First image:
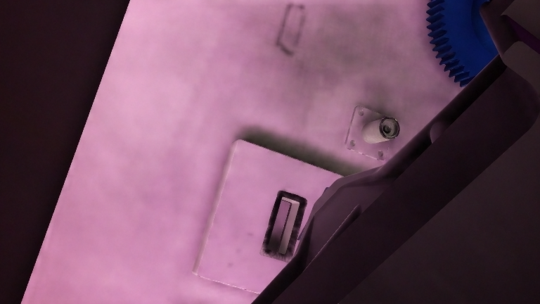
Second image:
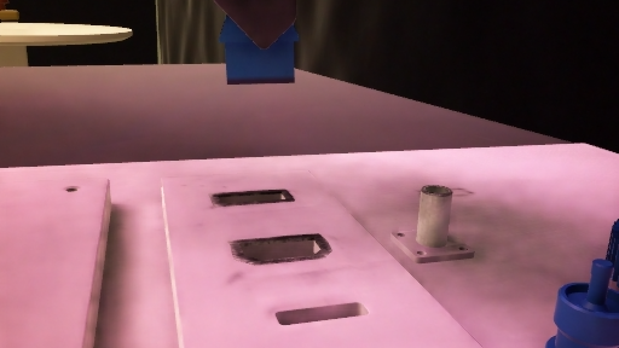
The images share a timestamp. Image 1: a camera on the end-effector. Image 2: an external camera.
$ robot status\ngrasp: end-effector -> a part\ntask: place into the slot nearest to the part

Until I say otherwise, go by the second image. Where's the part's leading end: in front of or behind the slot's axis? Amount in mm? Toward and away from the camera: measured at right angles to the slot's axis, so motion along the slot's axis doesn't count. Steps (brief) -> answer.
The second image: leading end at (261,82), slot at (252,197)
The first image: leading end at (320,218), slot at (284,225)
Let g be the gap along the axis, d the offset away from the second image's camera, and s the offset to the right in the second image
s ≈ 2.3 mm
In the second image it looks 31.8 mm out along the axis: 0.94 g + 0.33 d = 31.8
In the first image it looks 10.8 mm out along the axis: 0.33 g - 0.85 d + 0.4 s = 10.8
Solving: g = 33.4 mm, d = 1.3 mm
Answer: behind, 1.3 mm

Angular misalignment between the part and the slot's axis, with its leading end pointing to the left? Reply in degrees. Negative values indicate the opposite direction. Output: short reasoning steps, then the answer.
Leading end at (261,82)
10 mm back along its center line: (259,45)
If it were straight, that would be at (261,45)
The difference has a component of 1.8 px to the left
At about 3.68 px/mm, that's 1.8 / 3.68 = 0.5 mm
Its rear end leans asin(0.5 / 10) = 3° that way, so its leading end points to the right
Answer: -3

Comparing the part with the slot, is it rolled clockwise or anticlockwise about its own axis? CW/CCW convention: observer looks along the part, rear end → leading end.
clockwise
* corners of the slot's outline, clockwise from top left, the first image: (282,196), (301,202), (286,255), (266,249)
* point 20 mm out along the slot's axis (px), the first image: (304,226)
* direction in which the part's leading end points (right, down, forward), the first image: [-0.27, 0.07, 0.96]
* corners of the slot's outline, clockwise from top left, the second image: (217,195), (281,191), (287,199), (220,203)
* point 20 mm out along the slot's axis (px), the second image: (252,130)
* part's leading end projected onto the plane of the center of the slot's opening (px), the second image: (260,195)
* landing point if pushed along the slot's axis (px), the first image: (283,217)
